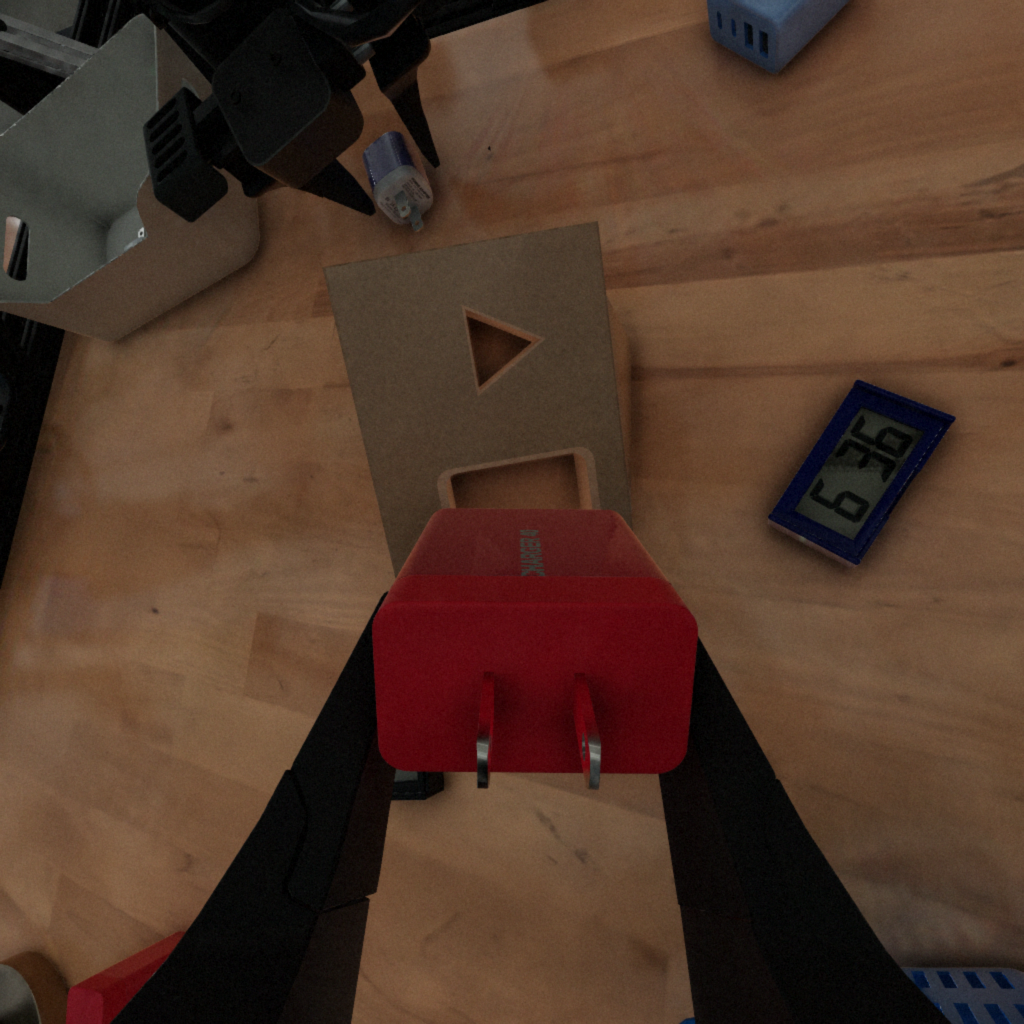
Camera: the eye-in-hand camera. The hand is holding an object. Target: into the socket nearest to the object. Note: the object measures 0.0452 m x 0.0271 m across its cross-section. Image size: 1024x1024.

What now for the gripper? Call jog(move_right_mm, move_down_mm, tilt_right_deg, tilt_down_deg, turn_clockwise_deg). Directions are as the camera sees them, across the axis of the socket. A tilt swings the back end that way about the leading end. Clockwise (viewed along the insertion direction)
jog(3.6, 0.2, 4, 1, -10)
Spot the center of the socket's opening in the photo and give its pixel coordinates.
(521, 505)
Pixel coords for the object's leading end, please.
(526, 563)
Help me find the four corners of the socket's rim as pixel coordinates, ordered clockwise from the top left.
(443, 475), (584, 450), (595, 533), (460, 557)
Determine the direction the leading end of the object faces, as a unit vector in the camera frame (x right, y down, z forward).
[0.00, -0.24, 0.97]
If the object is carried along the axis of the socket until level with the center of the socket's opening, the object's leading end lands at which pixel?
(510, 504)
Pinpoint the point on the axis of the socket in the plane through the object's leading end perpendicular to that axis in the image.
(541, 563)
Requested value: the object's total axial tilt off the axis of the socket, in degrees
4 deg
